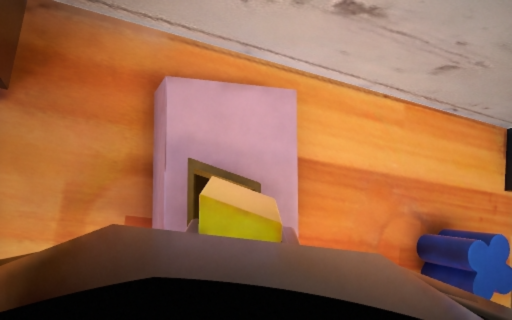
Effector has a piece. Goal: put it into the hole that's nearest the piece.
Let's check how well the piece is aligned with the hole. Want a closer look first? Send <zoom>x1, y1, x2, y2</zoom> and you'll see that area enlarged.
<zoom>130, 110, 340, 320</zoom>
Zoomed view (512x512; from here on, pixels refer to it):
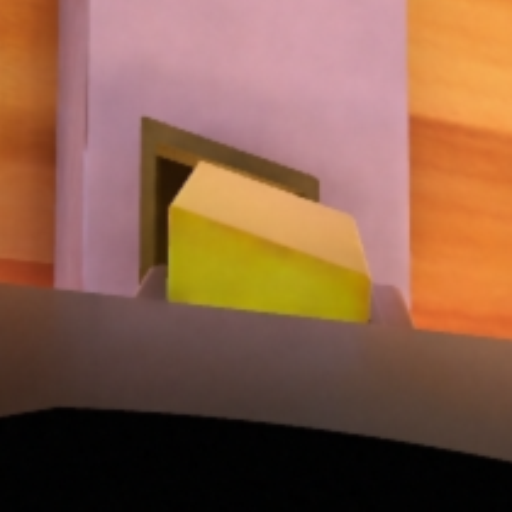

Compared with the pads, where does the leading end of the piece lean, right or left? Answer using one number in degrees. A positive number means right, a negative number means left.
0

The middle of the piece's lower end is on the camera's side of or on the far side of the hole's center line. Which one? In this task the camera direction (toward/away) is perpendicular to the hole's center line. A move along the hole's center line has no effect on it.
far side

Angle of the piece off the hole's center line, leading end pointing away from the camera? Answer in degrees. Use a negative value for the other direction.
19

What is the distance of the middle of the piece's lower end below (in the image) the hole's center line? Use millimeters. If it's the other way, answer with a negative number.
1.6

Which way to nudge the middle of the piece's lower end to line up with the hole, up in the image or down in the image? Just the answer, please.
up

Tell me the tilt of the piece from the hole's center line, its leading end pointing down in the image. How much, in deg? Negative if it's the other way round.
-16

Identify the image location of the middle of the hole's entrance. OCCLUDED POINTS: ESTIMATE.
(232, 277)

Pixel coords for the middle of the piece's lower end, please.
(273, 296)

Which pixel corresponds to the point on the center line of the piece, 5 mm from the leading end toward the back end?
(273, 305)

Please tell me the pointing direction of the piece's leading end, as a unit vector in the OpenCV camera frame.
[-0.01, -0.11, 0.99]

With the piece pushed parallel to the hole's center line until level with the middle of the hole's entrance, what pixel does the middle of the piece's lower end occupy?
(252, 291)

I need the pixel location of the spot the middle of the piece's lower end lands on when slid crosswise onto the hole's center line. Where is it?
(253, 282)
